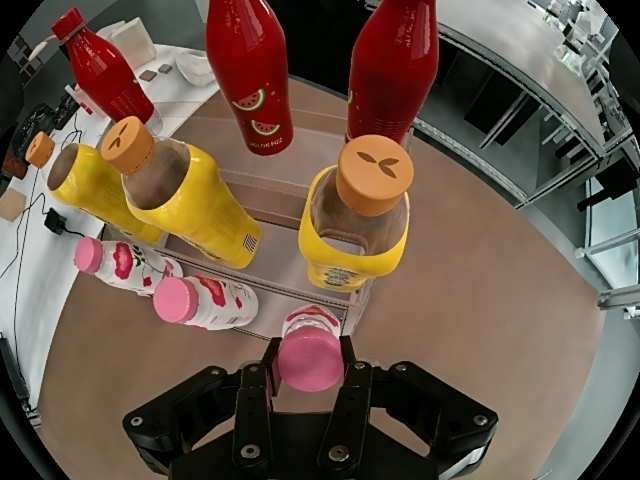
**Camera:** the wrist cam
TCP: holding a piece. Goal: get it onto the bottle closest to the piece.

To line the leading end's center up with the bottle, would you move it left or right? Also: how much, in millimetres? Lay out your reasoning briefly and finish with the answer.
Leading end at (310, 356), bottle at (308, 345)
Gap along the axis ≈ 33.1 mm
Pushed straight on, it lands at (312, 348)
Its miss has a component of 3.8 px right
Scale that way ≈ 1.35 px/mm
Offset = 3.8 / 1.35 = 2.8 mm
Answer: left, 2.8 mm

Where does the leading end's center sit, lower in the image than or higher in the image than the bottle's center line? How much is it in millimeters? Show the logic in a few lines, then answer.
Leading end at (310, 356), bottle at (308, 345)
Gap along the axis ≈ 33.1 mm
Pushed straight on, it lands at (312, 348)
Its miss has a component of 2.9 px down in the image
Scale that way ≈ 1.3 px/mm
Offset = 2.9 / 1.3 = 2.2 mm
Answer: lower, 2.2 mm

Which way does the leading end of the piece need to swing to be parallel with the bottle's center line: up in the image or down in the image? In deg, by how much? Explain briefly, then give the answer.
Leading end at (310, 356)
10 mm back along its center line: (309, 364)
If it were straight, that would be at (310, 360)
The difference has a component of 4.5 px down in the image
At about 1.64 px/mm, that's 4.5 / 1.64 = 2.7 mm
Its rear end leans asin(2.7 / 10) = 16° that way, so its leading end points up in the image
Answer: down, 16°

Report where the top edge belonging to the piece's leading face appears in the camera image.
(310, 326)

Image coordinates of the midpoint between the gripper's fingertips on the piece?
(311, 349)

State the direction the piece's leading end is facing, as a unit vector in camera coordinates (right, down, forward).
[0.01, -0.01, 1.00]
